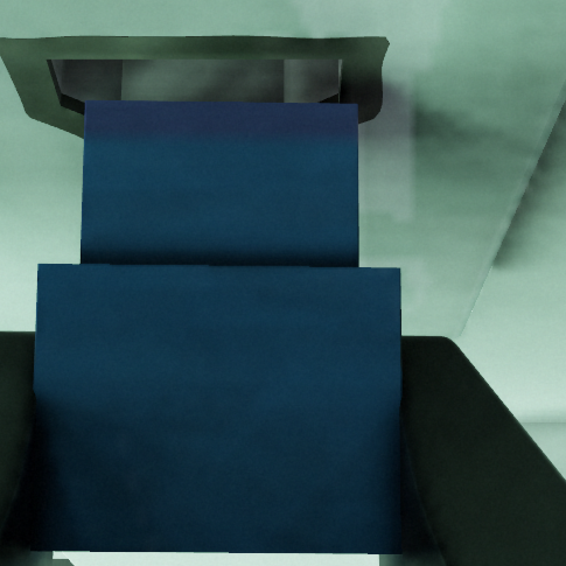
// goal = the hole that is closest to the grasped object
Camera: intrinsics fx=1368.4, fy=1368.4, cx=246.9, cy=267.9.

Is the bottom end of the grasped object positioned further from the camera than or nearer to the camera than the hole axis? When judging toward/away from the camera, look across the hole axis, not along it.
nearer

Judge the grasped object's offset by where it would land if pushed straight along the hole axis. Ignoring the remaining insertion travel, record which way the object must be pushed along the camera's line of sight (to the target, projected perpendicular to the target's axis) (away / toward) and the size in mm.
Away, 2.0 mm

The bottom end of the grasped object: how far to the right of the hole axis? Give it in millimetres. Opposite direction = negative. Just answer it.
1.7

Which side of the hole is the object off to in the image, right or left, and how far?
Right, 1.7 mm

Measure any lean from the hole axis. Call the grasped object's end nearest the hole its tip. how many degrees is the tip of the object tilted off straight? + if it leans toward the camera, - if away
+10°

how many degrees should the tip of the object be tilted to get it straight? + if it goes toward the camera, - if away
-10°
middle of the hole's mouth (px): [195, 96]
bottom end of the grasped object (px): [221, 120]
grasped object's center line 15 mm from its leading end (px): [218, 355]
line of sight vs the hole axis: 63°
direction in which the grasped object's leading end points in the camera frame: [0.01, -0.98, 0.18]
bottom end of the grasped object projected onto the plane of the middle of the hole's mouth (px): [222, 82]
